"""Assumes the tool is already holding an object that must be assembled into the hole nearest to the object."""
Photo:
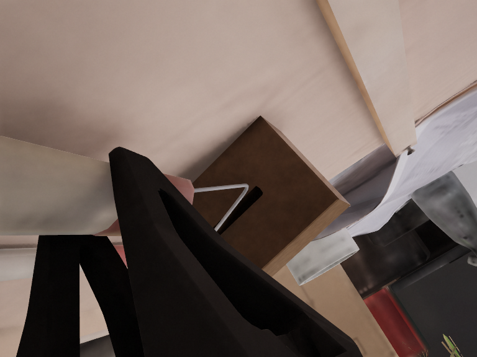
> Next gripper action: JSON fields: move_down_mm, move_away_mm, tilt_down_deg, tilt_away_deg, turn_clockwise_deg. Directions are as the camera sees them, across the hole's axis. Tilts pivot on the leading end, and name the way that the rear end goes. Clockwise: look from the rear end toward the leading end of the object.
{"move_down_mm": 1.0, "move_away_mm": -0.7, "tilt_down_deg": -1, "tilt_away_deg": -1, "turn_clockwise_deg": 8}
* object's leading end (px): [228, 213]
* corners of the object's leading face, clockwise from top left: [246, 187], [249, 189], [211, 239], [208, 237]
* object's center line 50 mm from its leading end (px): [174, 207]
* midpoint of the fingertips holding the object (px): [96, 179]
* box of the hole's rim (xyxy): [201, 184, 264, 247]
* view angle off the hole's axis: 21°
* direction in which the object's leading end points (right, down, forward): [0.36, 0.11, 0.93]
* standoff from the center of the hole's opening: 2.5 mm
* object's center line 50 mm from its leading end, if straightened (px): [176, 206]
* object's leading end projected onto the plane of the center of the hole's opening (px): [231, 214]
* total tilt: 1°
